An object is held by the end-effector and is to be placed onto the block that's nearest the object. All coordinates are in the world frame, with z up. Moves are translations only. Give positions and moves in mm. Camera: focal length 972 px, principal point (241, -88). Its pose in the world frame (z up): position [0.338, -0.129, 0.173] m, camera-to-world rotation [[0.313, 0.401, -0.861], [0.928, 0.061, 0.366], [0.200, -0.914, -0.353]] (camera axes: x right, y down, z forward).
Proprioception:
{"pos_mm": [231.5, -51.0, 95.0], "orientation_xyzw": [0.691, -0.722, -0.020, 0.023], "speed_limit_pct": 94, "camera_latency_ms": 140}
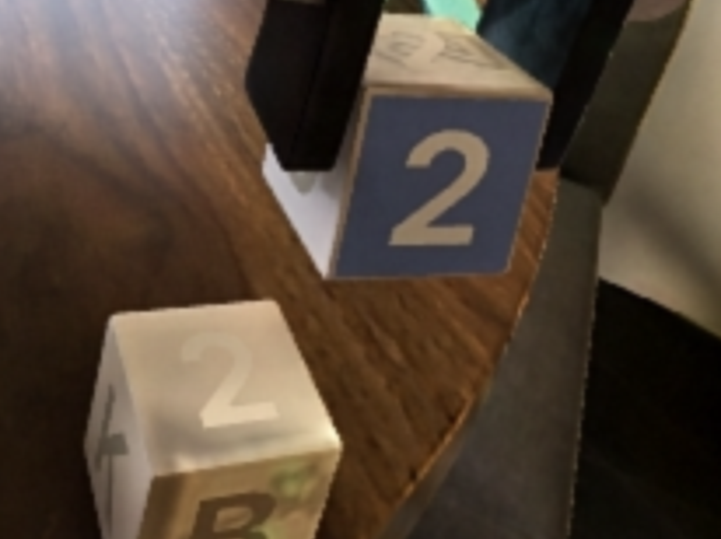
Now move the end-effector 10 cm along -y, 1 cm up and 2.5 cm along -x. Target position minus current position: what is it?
[-25.0, -100.0, 10.0]
